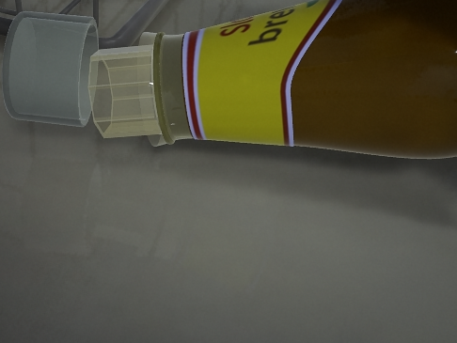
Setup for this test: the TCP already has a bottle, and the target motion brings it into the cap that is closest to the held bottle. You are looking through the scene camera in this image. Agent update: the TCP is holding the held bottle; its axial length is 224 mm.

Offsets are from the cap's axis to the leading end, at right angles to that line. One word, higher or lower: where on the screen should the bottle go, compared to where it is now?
higher
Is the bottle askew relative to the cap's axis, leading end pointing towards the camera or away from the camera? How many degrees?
7 degrees away
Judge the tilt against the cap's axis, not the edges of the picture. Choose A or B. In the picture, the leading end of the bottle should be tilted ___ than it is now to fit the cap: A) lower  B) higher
B
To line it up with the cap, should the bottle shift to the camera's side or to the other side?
the camera's side
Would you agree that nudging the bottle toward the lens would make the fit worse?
No
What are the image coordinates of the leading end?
(101, 93)
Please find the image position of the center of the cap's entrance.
(88, 72)
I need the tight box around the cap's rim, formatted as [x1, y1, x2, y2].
[79, 24, 97, 120]
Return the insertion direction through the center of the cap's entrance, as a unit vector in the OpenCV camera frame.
[-0.99, -0.10, 0.00]
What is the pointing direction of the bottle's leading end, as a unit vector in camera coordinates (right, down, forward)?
[-0.99, 0.07, 0.13]
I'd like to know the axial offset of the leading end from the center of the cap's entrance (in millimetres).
3.6
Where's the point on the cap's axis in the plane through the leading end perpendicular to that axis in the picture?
(101, 73)
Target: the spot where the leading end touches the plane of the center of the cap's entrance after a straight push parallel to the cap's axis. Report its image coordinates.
(89, 92)
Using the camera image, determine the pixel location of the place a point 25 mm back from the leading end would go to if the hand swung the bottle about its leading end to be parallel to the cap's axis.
(185, 102)
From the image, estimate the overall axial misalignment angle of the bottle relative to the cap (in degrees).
13
